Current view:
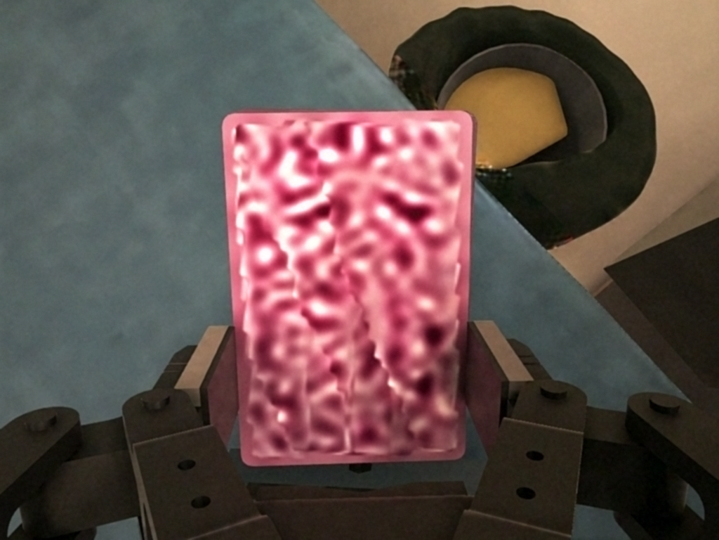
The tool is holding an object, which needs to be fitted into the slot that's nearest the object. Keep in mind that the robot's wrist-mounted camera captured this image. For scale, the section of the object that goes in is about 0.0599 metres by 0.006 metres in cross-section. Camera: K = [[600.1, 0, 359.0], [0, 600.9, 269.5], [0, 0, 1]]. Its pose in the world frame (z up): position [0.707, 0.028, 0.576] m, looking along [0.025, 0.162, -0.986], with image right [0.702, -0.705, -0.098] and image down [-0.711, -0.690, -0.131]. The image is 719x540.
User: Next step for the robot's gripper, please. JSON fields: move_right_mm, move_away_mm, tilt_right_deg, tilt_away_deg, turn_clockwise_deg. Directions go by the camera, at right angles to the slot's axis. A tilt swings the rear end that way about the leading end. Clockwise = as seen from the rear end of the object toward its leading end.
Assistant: {"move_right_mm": 0.1, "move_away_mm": -0.7, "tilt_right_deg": 0, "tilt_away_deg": 0, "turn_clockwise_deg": 8}
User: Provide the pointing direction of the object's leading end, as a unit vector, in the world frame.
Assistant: [-0.69, -0.65, -0.32]
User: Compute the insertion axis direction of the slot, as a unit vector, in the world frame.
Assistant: [-0.69, -0.65, -0.33]
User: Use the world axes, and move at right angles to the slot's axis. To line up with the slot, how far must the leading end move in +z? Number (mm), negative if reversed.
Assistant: 0.6
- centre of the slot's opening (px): [354, 496]
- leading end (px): [353, 458]
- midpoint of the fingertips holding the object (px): [352, 361]
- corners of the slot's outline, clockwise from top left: [247, 482], [468, 493], [470, 511], [238, 498]
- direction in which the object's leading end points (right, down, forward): [0.00, 0.98, 0.19]
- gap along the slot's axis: 10.7 mm
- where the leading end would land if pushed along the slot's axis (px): [353, 494]
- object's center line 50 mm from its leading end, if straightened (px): [351, 277]
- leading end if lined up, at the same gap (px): [353, 459]
